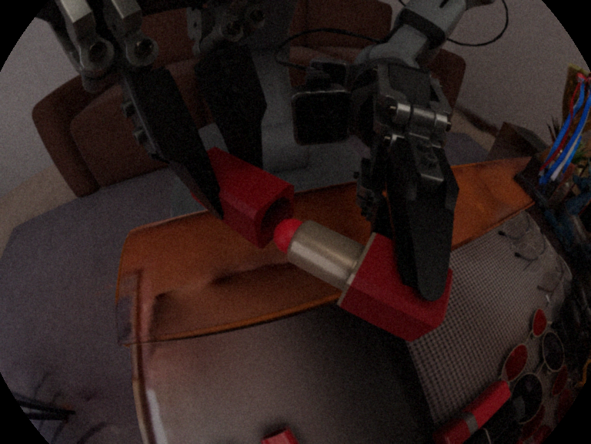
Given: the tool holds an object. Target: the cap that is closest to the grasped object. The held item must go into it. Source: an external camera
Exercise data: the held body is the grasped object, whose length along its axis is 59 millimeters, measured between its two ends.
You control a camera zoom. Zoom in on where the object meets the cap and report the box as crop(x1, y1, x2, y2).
crop(200, 170, 380, 350)
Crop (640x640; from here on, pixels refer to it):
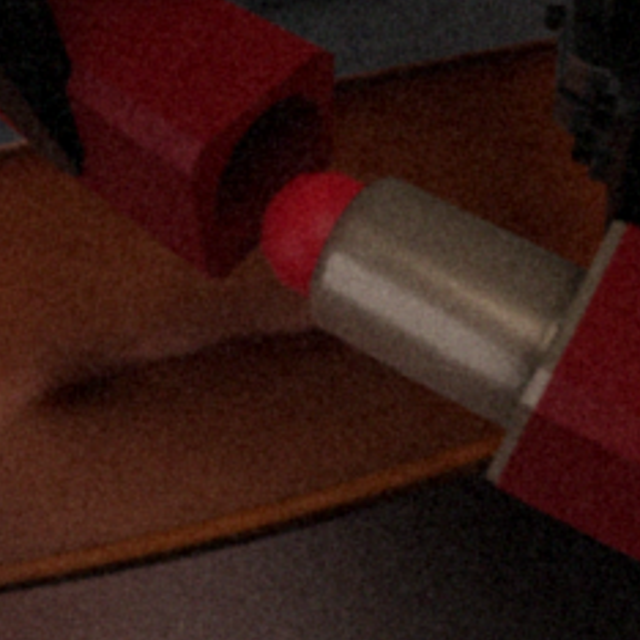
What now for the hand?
Swing the object's back end 5 deg down in the image, pivoting on its leading end. Shift the object 3 mm up in the image and 2 mm away from the camera. Then push it straight in.
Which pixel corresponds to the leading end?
(275, 209)
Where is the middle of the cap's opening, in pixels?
(270, 168)
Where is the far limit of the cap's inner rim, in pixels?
(299, 188)
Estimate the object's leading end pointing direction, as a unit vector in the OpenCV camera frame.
[-0.84, -0.41, 0.35]
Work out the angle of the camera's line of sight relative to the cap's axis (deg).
63 deg
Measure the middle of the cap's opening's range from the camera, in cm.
8.2 cm
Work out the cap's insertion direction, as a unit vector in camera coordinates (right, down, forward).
[-0.79, -0.48, 0.39]
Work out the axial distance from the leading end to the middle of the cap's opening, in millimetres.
4 mm
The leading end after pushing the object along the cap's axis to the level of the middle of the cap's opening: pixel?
(246, 190)
